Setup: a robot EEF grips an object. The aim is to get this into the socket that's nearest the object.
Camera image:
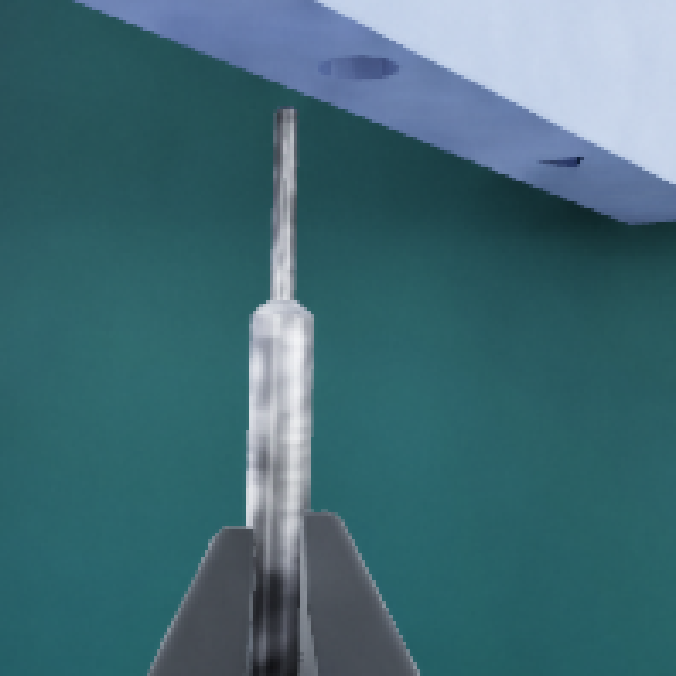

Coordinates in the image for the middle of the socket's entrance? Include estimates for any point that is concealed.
(358, 68)

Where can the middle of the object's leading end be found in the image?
(286, 107)

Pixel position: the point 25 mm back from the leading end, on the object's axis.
(280, 379)

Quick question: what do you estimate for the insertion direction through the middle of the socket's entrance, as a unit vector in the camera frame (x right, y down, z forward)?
[0.02, -0.98, 0.21]

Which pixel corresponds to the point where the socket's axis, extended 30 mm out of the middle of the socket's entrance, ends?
(358, 401)

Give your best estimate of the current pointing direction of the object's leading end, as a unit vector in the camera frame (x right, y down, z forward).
[0.02, -1.00, 0.08]

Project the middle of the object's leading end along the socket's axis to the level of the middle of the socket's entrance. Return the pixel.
(287, 74)

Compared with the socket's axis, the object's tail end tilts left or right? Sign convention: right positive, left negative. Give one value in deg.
-0.6

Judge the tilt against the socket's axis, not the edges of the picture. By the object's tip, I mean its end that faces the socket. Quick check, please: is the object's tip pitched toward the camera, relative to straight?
Yes

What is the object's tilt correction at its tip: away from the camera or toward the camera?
The tip needs 7.8° away from the camera.

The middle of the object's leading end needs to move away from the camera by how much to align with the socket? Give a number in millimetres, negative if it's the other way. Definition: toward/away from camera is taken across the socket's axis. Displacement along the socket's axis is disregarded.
-2

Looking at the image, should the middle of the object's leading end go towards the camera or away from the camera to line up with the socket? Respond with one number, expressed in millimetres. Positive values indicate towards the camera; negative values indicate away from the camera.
2

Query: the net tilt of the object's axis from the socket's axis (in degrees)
7.8
